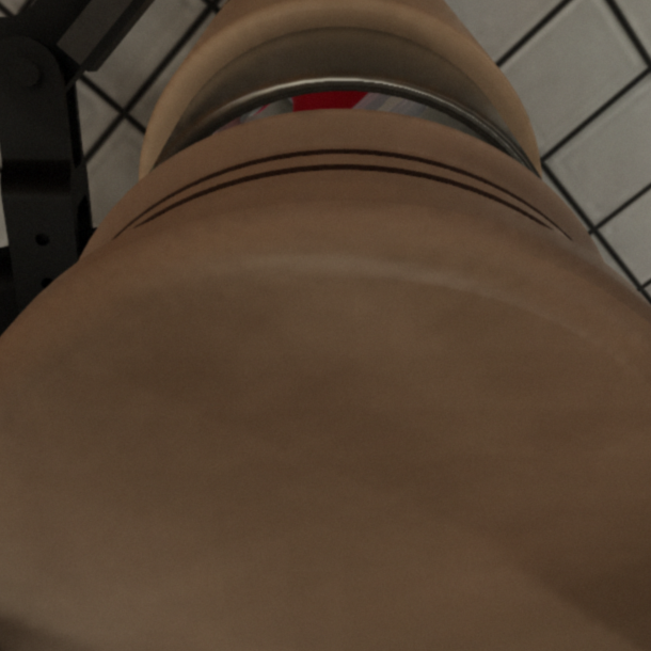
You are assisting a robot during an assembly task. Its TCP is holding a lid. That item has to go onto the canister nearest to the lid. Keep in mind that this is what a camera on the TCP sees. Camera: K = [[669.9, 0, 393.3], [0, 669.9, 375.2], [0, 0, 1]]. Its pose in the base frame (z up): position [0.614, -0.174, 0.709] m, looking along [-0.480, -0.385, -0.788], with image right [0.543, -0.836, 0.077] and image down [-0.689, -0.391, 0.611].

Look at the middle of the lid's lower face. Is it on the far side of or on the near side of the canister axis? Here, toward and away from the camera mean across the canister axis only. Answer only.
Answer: far side

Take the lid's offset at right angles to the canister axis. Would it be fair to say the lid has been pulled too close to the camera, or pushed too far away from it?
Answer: pushed

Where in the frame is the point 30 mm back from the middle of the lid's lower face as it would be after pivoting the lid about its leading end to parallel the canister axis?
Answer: [358, 616]

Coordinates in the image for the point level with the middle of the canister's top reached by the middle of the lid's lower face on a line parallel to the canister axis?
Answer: [347, 332]

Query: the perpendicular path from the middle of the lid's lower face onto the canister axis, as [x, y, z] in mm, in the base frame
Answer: [4.0, 1.9, 0.0]

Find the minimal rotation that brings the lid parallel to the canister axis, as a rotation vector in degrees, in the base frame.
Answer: [3, -4, 0]

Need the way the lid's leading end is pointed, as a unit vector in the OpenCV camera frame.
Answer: [-0.06, -0.54, 0.84]

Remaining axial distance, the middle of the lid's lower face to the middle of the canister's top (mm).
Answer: 12.9 mm

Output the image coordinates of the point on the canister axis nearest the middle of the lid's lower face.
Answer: [352, 362]

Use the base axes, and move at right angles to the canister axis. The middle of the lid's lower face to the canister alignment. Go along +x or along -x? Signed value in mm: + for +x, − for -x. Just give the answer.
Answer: +4.0

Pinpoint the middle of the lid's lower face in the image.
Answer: [349, 392]

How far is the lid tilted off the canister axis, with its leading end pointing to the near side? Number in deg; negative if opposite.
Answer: -5

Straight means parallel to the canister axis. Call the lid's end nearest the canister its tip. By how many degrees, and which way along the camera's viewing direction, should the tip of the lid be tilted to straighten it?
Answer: 5° toward the camera

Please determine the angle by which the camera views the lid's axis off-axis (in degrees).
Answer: 34°

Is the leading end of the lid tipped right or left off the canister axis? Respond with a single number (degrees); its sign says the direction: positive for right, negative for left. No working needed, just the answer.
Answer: +1

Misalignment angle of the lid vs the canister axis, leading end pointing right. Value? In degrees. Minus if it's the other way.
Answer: +1

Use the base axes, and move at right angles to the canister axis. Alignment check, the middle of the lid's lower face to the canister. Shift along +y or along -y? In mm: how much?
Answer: +y, 1.9 mm

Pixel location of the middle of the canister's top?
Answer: [349, 304]
